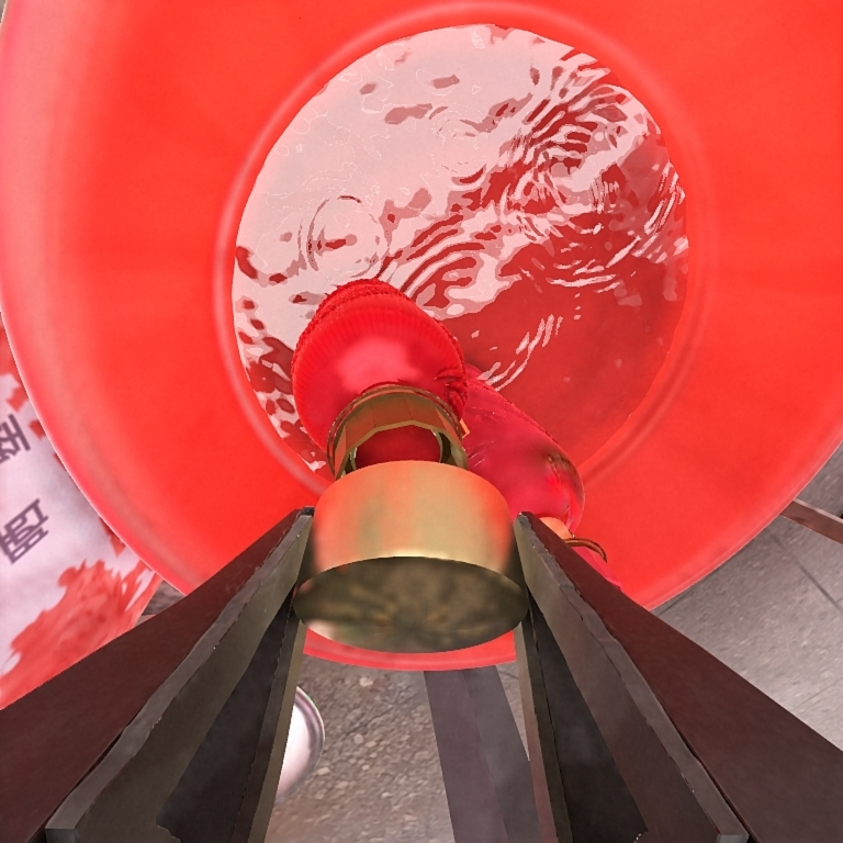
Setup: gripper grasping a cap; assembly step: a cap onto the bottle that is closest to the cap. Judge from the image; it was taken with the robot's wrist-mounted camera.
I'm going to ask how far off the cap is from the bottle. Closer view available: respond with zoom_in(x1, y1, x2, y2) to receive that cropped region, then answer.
zoom_in(180, 320, 630, 770)
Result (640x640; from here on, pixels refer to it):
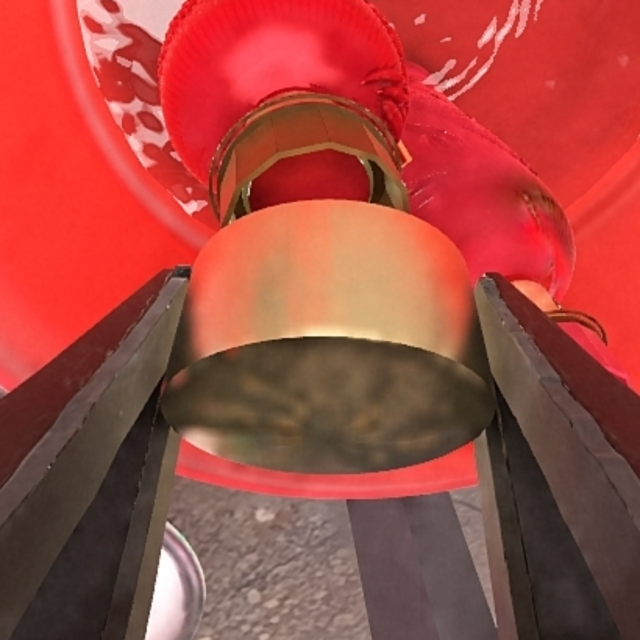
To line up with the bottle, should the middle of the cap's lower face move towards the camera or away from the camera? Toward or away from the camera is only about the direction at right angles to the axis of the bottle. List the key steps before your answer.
Leading end at (331, 288), bottle at (319, 229)
Gap along the axis ≈ 25.4 mm
Pushed straight on, it lands at (312, 209)
Its miss has a component of 21.4 px towards the camera
Scale that way ≈ 3.85 px/mm
Offset = 21.4 / 3.85 = 5.6 mm
Final answer: away
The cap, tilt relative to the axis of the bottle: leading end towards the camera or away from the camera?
towards
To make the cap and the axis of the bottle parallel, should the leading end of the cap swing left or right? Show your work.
Leading end at (331, 288)
20 mm back along its center line: (328, 405)
If it were straight, that would be at (353, 381)
The difference has a component of 30.4 px left
At about 6.9 px/mm, that's 30.4 / 6.9 = 4.4 mm
Its rear end leans asin(4.4 / 20) = 13° that way, so its leading end points right
Final answer: left
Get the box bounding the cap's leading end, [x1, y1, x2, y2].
[193, 197, 469, 354]
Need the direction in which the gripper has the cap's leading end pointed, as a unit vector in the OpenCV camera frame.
[0.00, -0.68, 0.73]
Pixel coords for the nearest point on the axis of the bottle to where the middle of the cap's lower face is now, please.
(340, 311)
